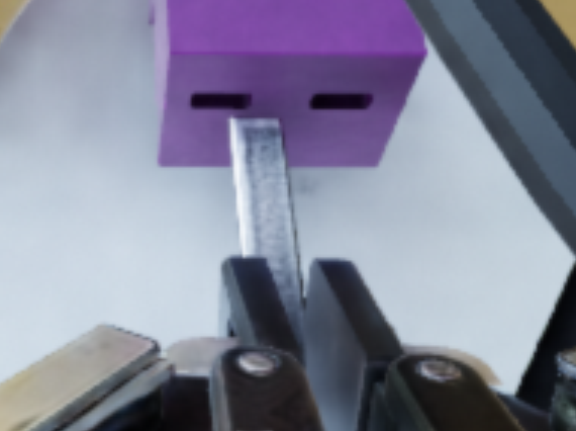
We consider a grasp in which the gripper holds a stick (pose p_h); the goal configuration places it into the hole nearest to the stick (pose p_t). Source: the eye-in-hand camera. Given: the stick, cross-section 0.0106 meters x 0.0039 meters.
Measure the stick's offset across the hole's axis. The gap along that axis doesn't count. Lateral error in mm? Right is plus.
6 mm
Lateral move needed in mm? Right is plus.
-6 mm
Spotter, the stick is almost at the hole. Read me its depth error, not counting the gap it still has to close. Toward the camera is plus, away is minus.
-4 mm
